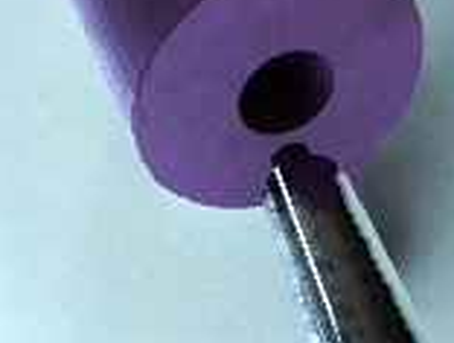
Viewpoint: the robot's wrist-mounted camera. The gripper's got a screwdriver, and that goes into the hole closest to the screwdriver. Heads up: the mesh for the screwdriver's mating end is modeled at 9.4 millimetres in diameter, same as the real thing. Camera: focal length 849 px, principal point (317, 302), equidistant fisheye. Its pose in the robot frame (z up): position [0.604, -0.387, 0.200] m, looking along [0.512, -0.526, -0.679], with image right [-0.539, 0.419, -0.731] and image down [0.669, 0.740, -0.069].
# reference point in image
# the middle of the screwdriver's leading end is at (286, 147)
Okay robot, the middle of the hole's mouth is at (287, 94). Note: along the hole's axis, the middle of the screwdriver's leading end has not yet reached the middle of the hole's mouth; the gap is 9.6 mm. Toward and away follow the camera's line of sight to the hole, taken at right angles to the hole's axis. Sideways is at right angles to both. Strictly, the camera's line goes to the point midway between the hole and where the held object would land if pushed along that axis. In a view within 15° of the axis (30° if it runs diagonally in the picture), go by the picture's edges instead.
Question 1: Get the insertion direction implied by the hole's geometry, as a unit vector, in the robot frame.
[0.00, -1.00, 0.00]
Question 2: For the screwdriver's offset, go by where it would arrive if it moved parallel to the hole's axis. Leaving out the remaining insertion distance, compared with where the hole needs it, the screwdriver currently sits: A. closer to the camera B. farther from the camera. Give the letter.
A
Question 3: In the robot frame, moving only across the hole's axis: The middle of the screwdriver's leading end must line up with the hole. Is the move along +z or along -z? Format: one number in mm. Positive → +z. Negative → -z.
-3.8
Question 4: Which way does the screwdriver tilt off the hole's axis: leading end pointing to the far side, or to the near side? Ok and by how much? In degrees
21° to the far side
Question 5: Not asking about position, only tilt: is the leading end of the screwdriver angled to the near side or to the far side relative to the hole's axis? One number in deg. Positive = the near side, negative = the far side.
-21
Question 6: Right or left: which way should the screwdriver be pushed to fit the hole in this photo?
It should be pushed to the right.
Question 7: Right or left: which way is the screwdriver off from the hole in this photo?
It's off to the left.
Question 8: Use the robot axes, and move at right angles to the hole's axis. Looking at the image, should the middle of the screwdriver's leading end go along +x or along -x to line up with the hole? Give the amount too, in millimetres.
2.0 mm -x
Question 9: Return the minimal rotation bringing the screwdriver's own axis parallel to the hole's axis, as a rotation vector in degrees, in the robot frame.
[-20, 0, -7]
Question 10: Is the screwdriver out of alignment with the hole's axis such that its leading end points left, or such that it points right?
right
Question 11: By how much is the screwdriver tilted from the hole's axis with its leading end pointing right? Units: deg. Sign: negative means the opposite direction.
4
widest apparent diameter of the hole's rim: 105 px
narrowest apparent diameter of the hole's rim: 73 px
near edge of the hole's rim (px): (266, 61)
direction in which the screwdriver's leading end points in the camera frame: [-0.21, -0.58, 0.78]
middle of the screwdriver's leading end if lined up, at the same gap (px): (318, 140)
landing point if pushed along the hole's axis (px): (256, 99)
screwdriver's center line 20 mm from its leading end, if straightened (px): (362, 268)
